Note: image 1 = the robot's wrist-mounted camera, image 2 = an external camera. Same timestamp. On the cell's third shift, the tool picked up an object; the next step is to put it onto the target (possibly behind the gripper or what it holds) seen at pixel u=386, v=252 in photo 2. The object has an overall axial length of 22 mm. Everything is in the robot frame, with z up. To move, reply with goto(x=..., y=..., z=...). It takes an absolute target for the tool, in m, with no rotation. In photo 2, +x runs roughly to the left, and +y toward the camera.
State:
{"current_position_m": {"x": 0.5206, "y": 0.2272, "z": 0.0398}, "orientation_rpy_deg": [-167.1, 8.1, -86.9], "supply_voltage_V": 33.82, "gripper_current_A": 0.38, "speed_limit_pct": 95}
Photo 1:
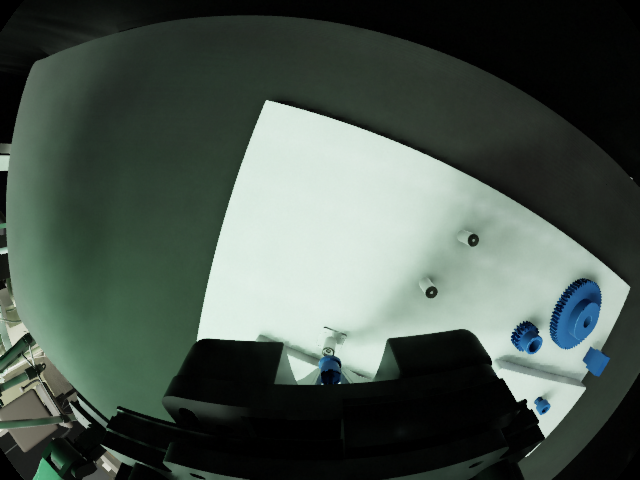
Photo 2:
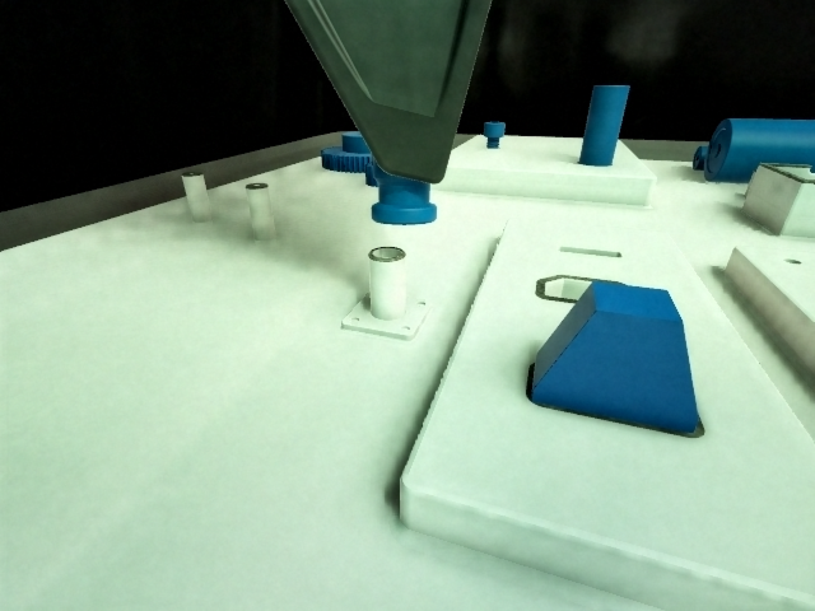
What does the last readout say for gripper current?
0.38 A
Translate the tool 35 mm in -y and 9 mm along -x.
goto(x=0.5116, y=0.1922, z=0.0398)
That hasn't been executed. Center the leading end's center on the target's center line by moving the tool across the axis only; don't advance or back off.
goto(x=0.5245, y=0.2295, z=0.0398)
